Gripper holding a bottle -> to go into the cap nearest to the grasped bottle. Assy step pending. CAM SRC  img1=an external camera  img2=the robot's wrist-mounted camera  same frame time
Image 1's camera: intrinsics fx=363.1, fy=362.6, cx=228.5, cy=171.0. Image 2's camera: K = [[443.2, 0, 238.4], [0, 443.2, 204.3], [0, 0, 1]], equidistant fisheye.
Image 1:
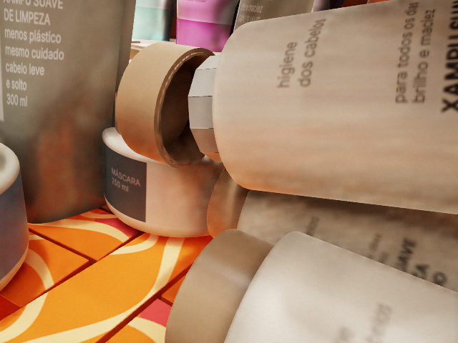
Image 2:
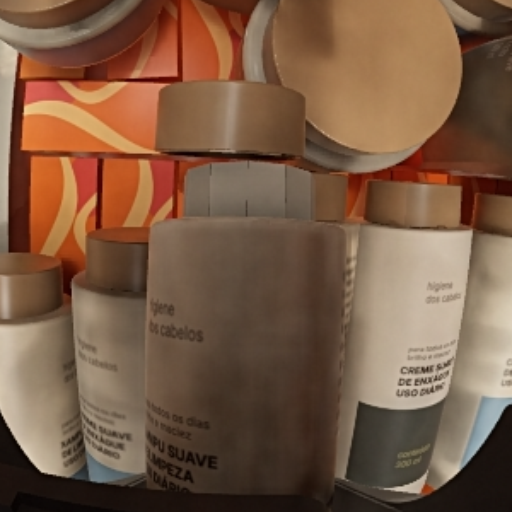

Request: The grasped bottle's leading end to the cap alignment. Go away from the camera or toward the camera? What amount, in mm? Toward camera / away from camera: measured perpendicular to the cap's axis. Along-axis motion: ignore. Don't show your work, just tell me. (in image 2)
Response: Away, 0.3 mm
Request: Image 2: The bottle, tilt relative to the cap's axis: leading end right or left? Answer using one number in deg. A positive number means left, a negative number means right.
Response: 1
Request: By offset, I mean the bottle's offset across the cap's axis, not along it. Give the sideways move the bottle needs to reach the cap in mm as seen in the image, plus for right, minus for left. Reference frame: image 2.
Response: -6.4 mm
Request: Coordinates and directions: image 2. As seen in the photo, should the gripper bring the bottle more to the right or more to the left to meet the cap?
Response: It should bring it more to the left.
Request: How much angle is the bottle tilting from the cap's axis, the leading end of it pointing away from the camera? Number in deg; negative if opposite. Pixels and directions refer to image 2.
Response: 13
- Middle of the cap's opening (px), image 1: x=196, y=111
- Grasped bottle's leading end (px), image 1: x=219, y=109
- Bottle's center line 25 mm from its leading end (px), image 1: x=280, y=108
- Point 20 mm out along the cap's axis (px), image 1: x=242, y=123
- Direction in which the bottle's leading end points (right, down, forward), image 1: [-0.85, -0.08, 0.52]
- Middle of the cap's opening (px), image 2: x=229, y=156
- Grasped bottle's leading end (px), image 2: x=249, y=177
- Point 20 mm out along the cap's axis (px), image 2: x=226, y=221
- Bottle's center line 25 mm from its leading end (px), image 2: x=247, y=260
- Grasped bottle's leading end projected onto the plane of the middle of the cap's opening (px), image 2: x=250, y=157
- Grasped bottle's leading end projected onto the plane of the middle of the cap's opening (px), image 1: x=206, y=106
